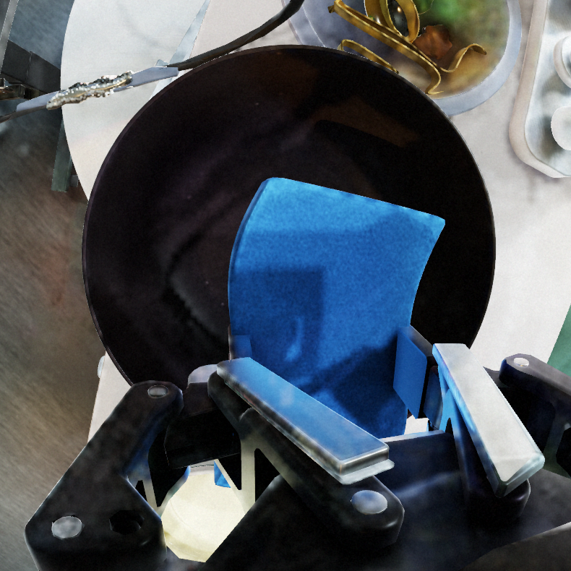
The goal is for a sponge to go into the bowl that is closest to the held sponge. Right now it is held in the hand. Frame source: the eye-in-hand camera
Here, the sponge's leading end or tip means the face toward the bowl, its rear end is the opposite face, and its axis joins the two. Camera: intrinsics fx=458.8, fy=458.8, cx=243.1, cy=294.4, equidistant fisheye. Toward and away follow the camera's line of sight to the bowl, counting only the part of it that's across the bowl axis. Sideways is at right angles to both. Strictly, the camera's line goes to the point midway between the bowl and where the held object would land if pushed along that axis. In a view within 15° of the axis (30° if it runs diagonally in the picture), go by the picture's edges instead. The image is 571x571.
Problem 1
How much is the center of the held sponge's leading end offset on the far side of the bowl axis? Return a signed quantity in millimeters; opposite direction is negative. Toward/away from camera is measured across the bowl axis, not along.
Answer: 25.9
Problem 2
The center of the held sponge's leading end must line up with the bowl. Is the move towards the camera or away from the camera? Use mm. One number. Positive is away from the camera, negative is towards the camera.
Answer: -25.9
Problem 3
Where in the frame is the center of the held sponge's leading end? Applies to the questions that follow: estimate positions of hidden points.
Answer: (316, 345)
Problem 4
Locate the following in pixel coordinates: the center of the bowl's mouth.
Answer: (300, 265)
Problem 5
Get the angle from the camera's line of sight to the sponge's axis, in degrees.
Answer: 23
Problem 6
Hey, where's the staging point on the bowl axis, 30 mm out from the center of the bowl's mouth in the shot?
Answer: (313, 281)
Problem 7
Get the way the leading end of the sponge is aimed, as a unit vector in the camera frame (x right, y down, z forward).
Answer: [-0.07, -0.21, 0.98]
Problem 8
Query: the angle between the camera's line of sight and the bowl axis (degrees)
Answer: 13
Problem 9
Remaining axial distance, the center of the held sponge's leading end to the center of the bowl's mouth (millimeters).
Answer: Unclear when looking along the axis: probably 5 to 24 mm. A look from the side would help.
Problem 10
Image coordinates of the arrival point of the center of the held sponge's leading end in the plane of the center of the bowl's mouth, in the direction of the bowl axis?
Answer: (311, 334)
